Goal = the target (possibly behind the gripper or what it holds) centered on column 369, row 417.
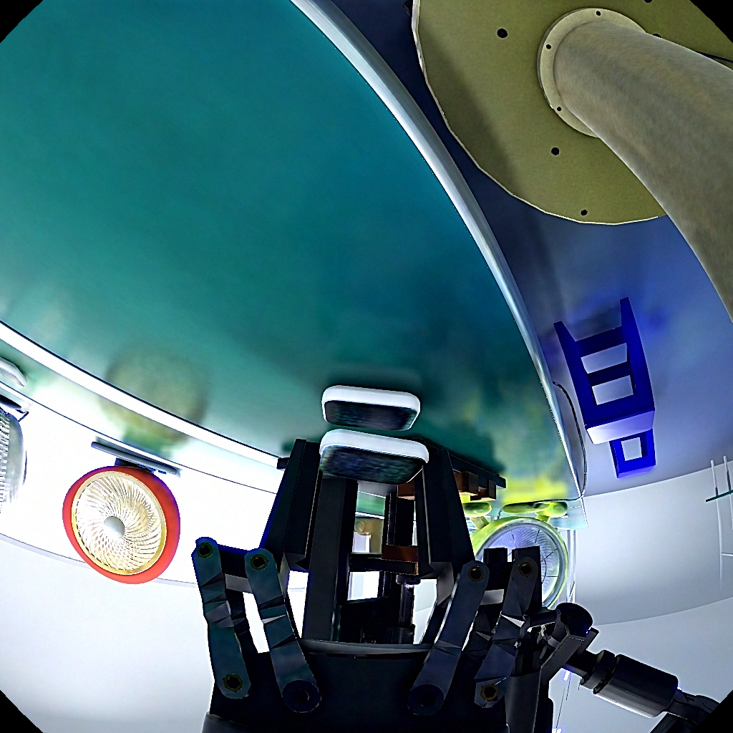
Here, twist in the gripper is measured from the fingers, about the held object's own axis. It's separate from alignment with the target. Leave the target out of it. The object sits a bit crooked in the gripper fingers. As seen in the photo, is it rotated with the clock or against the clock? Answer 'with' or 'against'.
with
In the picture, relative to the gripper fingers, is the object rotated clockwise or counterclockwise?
It's rotated clockwise.
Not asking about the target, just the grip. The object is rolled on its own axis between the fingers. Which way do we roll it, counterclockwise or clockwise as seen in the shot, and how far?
Counterclockwise, 10°
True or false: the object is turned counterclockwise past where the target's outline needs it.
False
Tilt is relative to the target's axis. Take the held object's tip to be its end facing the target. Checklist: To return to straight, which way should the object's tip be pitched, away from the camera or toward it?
The tip should be pitched 11° toward the camera.
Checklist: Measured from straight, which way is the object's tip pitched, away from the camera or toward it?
The tip is pitched 11° away from the camera.
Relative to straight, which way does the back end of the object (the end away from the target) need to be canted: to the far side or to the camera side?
Far side
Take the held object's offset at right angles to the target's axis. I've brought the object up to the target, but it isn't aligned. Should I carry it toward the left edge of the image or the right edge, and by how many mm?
The left edge, 2.1 mm
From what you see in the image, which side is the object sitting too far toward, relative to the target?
The right
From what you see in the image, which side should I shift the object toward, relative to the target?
The left
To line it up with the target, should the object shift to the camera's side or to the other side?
the other side
